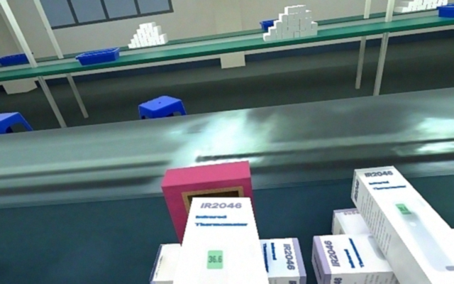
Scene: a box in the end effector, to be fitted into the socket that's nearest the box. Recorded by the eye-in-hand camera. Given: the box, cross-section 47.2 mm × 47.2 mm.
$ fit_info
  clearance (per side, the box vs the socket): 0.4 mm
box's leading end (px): (221, 221)
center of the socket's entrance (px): (216, 212)
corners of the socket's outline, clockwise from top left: (187, 195), (238, 190), (243, 227), (196, 231)
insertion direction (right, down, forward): [0.00, -0.49, 0.87]
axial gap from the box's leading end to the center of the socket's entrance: 25 mm
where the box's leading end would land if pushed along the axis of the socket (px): (221, 201)

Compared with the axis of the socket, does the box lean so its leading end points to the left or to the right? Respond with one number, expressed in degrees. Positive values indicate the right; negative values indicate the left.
-1

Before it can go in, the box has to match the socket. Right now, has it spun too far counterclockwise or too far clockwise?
clockwise

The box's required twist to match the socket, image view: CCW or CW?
CCW

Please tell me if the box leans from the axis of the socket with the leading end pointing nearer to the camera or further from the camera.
further

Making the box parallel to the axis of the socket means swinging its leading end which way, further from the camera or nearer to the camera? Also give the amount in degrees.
nearer, 14°

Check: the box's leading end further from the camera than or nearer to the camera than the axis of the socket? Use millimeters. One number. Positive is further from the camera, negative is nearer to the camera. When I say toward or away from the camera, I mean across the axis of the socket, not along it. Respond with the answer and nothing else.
-14

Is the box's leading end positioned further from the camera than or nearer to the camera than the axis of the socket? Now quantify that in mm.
nearer, 14 mm
